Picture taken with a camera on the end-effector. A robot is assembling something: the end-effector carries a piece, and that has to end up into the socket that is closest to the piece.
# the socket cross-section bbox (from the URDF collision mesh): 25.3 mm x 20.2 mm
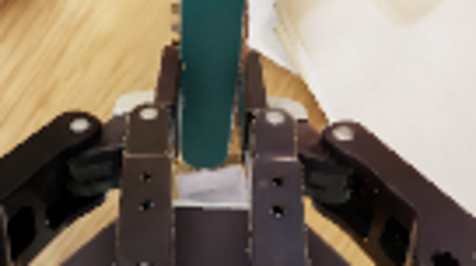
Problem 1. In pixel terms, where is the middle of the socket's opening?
(213, 192)
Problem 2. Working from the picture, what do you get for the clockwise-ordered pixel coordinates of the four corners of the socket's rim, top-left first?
(177, 176), (239, 167), (251, 208), (185, 219)
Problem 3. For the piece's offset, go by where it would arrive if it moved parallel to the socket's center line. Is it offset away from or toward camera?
Away
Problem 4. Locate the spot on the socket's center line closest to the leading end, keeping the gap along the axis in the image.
(213, 190)
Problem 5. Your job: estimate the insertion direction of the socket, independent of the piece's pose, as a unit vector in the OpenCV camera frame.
[-0.02, 0.72, 0.70]
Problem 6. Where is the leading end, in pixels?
(203, 157)
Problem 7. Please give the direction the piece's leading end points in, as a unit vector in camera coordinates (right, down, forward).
[-0.05, 0.72, 0.70]
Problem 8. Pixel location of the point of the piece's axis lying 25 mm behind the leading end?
(205, 116)
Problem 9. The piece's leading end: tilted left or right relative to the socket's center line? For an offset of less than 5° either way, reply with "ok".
ok
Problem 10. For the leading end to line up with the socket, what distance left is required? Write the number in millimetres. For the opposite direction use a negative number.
-4.2
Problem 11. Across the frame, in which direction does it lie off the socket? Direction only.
left
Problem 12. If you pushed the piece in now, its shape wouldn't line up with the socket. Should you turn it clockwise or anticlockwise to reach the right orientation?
Turn it anticlockwise.
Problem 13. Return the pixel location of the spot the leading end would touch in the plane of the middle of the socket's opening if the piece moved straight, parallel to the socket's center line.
(203, 159)
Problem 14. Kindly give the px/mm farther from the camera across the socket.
2.1
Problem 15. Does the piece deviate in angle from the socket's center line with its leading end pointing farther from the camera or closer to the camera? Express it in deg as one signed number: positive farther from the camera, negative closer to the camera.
0
